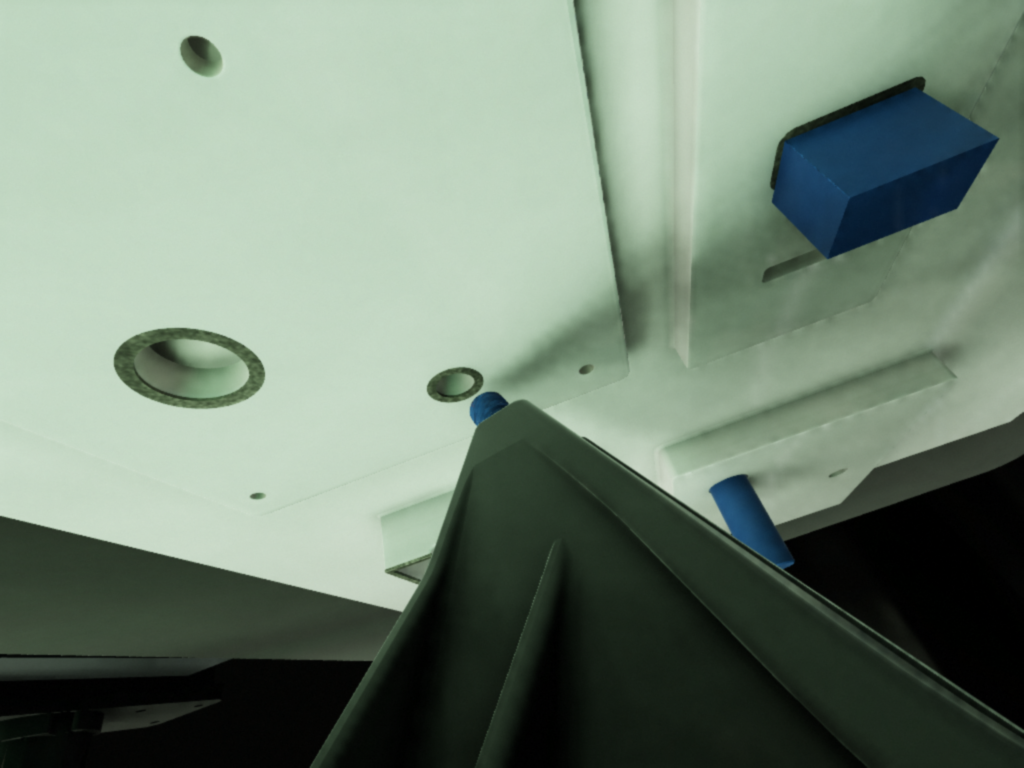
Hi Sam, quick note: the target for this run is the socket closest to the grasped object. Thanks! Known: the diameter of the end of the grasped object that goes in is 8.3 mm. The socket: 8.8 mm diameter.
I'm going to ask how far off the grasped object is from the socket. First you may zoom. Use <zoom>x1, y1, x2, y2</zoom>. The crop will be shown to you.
<zoom>370, 320, 540, 490</zoom>
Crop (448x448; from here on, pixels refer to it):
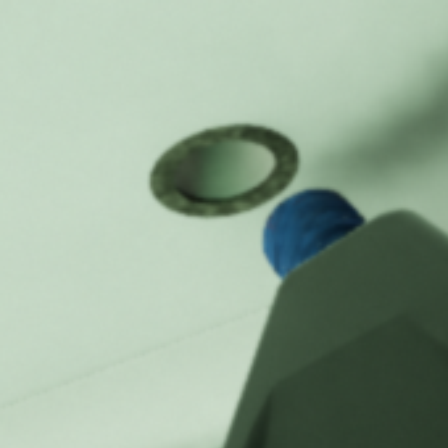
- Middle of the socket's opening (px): [225, 173]
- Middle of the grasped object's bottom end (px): [308, 232]
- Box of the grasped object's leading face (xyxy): [260, 185, 355, 278]
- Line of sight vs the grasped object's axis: 28°
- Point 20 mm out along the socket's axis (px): [272, 381]
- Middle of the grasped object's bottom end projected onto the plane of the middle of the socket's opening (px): [289, 159]
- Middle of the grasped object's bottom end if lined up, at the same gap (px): [242, 248]
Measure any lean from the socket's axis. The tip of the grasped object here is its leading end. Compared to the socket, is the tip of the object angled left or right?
Left.
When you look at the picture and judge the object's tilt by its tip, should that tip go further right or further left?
The tip should go further right.
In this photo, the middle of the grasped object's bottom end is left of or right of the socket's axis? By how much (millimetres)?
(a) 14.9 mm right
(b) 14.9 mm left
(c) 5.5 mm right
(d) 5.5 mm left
c
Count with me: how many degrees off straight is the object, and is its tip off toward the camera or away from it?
32 degrees, away from the camera.
